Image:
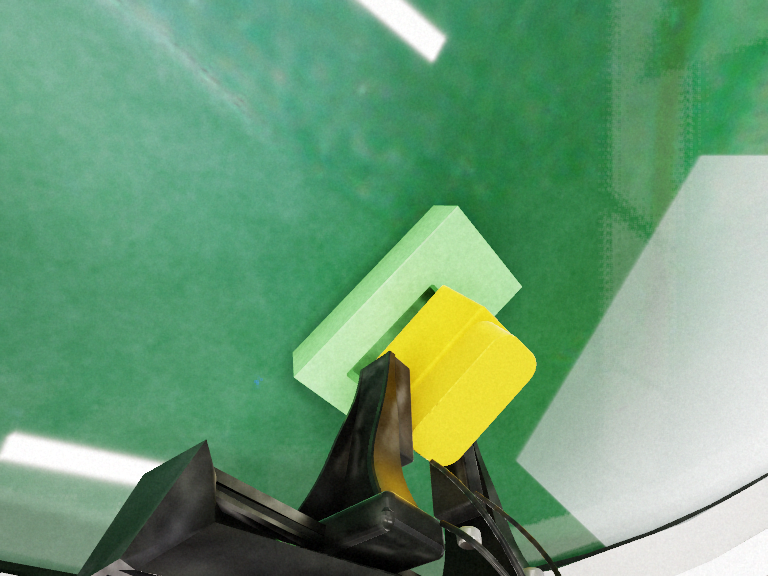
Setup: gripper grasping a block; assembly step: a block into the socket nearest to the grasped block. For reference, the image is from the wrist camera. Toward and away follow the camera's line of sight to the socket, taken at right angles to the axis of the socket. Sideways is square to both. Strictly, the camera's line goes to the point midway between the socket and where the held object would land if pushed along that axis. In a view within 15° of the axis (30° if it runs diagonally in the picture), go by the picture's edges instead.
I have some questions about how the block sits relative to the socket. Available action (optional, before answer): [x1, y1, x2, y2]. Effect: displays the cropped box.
[280, 210, 510, 440]
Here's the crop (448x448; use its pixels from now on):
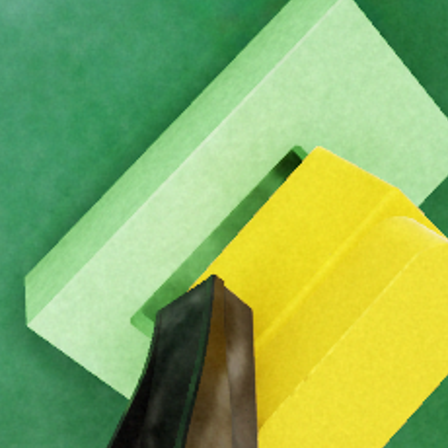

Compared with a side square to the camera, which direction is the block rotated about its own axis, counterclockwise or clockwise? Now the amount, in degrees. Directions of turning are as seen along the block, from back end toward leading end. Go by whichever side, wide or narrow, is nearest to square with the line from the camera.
6° counterclockwise
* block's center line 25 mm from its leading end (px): [316, 306]

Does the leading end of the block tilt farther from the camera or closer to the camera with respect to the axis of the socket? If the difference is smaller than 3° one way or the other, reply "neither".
neither
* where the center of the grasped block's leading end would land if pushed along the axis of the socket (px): [268, 254]

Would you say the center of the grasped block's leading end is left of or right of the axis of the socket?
right

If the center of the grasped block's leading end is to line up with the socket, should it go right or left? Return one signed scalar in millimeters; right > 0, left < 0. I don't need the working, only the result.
-6
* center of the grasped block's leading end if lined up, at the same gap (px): [262, 279]
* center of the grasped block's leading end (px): [277, 264]
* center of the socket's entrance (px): [254, 269]
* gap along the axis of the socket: 7 mm

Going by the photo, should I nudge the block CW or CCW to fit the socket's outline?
Nudge it 2° CW.

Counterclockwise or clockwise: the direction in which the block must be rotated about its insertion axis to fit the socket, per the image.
clockwise
